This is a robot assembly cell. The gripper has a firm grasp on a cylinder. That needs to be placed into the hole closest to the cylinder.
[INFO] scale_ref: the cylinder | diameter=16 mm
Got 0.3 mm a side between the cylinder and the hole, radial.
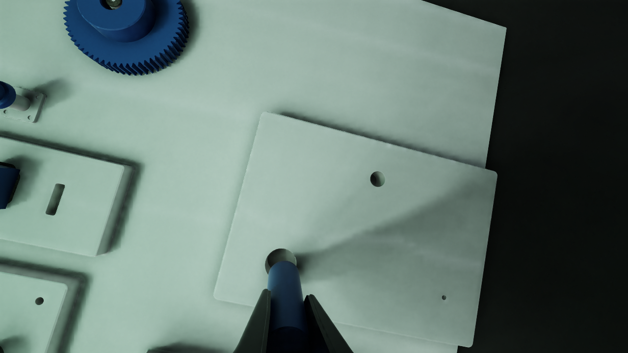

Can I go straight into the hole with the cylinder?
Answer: Not yet. Swing the cylinder's back end 2.3° to the left and 9.5° toward the viewer, pivoting on its leading end. Shift the cylinder 2 mm to the left and 4 mm toward the viewer. Then guide it straight in.
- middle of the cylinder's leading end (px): (283, 275)
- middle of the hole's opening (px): (280, 264)
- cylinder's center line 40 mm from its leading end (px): (285, 329)
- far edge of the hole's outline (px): (279, 280)
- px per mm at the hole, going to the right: 1.9
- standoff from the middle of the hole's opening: 5 mm
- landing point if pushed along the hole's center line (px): (284, 272)
